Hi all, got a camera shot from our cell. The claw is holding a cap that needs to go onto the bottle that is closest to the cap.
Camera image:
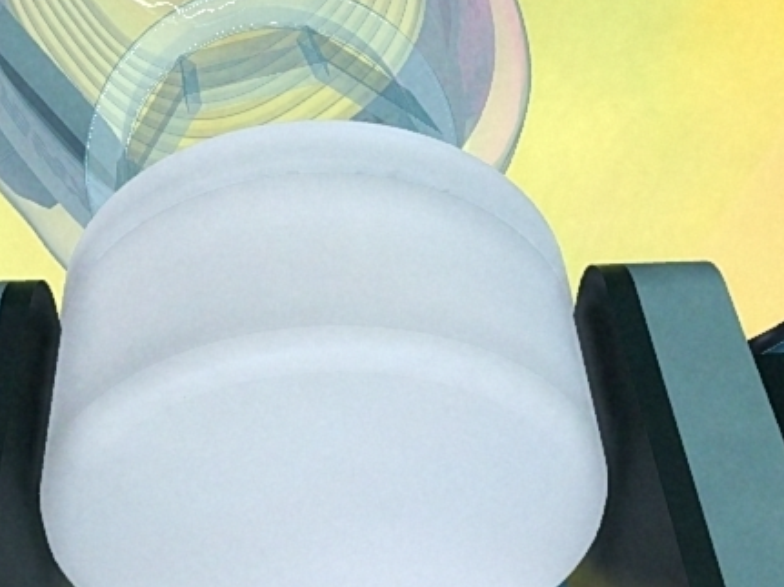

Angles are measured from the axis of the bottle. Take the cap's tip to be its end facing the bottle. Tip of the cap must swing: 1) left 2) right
1
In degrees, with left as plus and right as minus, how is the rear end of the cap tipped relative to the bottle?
+9.6°
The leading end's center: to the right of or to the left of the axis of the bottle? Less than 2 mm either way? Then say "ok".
ok
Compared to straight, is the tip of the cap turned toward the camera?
Yes
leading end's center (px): [318, 318]
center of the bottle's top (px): [295, 239]
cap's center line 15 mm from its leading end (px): [327, 510]
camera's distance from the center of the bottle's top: 9.6 cm
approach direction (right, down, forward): [-0.16, -0.44, 0.88]
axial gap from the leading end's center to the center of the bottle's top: 15 mm
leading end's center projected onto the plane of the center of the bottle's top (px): [296, 239]
